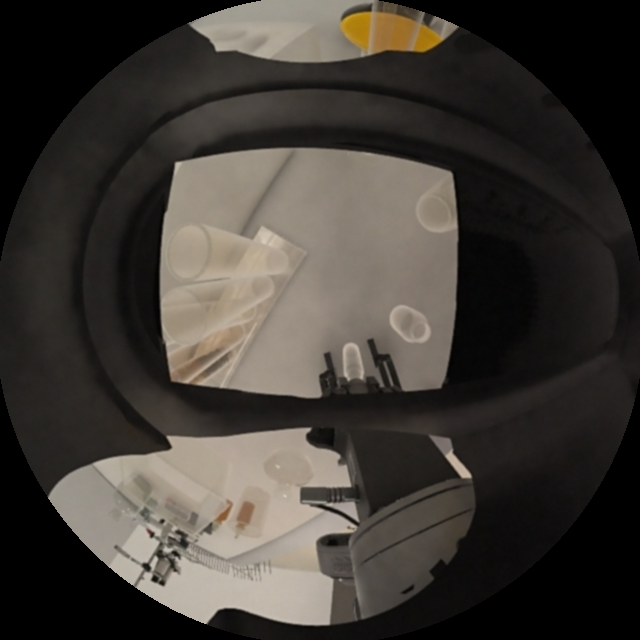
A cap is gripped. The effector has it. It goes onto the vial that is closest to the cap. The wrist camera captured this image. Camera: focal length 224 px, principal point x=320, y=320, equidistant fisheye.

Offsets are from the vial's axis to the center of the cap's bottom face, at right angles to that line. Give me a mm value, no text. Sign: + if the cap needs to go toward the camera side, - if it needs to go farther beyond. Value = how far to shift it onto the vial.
8.3

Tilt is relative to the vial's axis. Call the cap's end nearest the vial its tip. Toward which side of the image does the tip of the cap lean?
Left
